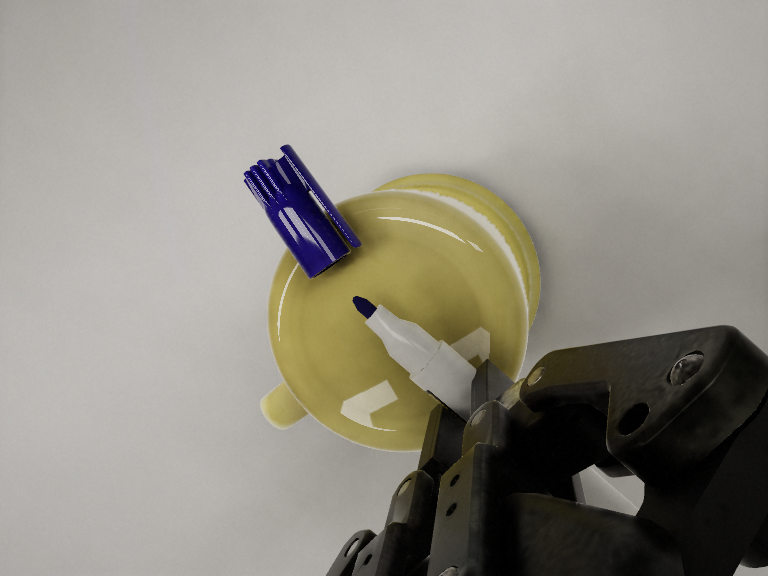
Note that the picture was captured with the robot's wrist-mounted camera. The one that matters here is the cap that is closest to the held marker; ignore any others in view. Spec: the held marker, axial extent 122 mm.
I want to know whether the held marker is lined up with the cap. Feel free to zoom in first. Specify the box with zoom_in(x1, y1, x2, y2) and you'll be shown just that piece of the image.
zoom_in(250, 200, 440, 390)
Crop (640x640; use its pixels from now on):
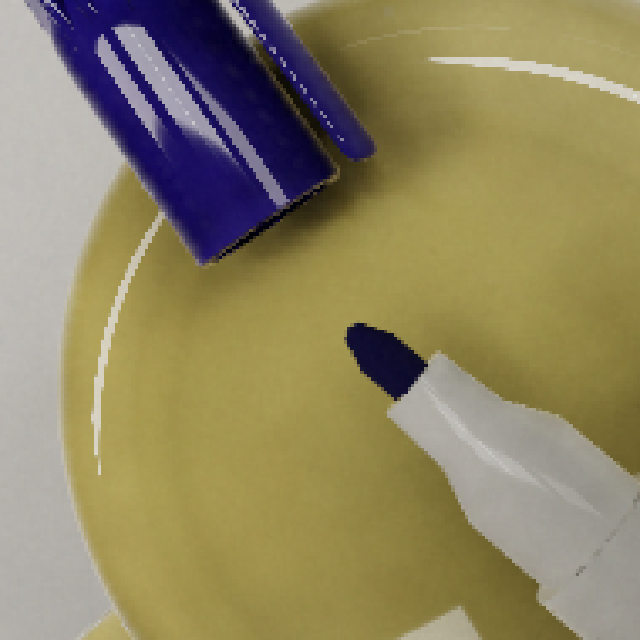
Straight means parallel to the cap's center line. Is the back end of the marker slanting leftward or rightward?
It slants rightward.
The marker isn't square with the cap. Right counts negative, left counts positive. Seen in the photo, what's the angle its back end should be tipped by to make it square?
15°
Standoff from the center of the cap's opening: 12 mm
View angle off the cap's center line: 87 degrees
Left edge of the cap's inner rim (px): x=212, y=262
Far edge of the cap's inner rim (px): x=273, y=223
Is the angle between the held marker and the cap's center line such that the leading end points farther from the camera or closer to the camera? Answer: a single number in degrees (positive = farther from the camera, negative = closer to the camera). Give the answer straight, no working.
-1
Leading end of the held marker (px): x=347, y=327
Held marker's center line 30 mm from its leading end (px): x=605, y=546
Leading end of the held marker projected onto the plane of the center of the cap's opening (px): x=270, y=216
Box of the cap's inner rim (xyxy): [212, 180, 330, 262]
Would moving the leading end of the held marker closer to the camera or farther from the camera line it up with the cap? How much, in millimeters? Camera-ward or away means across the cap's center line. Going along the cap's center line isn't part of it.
Can't tell exactly from this view: probably between 0 mm and 29 mm farther. I'd look again from closer, or from another side.
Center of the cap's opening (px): x=271, y=221
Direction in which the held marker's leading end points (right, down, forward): [-0.76, -0.65, -0.06]
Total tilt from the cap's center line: 15 degrees
